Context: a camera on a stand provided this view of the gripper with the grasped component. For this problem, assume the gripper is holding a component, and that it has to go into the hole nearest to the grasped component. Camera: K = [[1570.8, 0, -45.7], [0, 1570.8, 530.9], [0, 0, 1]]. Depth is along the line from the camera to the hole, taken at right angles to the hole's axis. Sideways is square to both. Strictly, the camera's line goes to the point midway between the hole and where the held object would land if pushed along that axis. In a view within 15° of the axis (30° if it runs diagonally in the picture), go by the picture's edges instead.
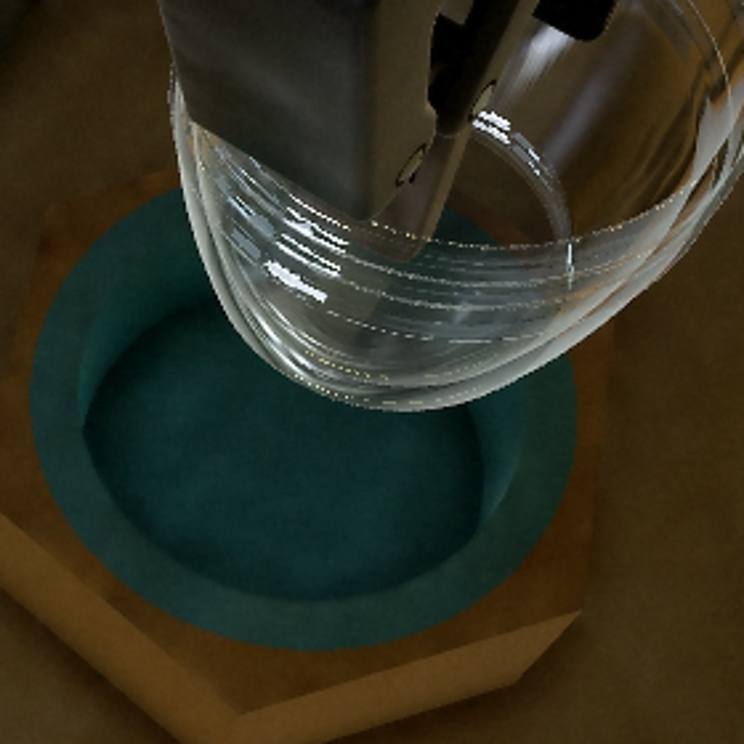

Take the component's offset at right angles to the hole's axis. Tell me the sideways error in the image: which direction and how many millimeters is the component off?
Right, 8 mm
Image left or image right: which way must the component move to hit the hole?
Image left
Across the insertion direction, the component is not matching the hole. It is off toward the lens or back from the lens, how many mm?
Back from the lens, 25 mm.
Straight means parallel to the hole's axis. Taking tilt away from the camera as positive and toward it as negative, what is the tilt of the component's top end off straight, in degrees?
+1.6°
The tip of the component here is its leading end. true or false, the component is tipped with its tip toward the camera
true
